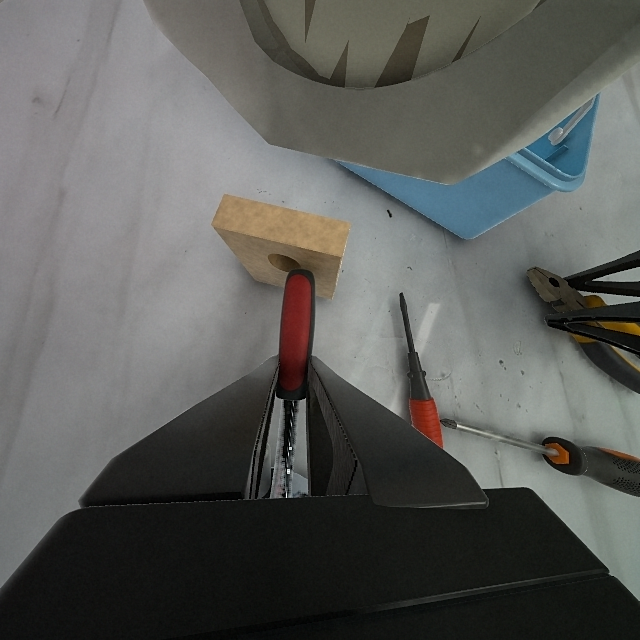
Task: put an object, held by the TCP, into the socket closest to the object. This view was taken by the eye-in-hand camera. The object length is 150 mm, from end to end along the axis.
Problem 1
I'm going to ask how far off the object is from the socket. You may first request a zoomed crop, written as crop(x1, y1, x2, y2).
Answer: crop(220, 210, 410, 400)
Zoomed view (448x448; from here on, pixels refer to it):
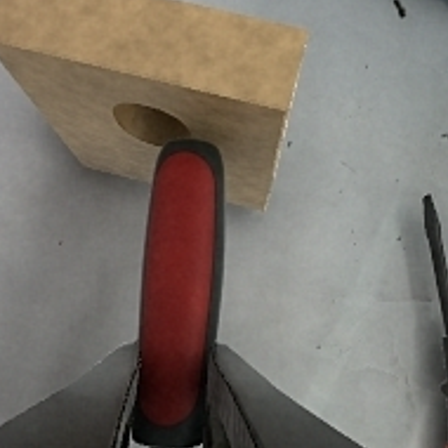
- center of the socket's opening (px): (153, 128)
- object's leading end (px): (192, 143)
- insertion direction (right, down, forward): [0.25, -0.95, 0.20]

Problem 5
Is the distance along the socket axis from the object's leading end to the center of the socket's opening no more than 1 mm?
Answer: yes
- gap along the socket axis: 0.9 mm
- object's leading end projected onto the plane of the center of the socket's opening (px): (193, 139)
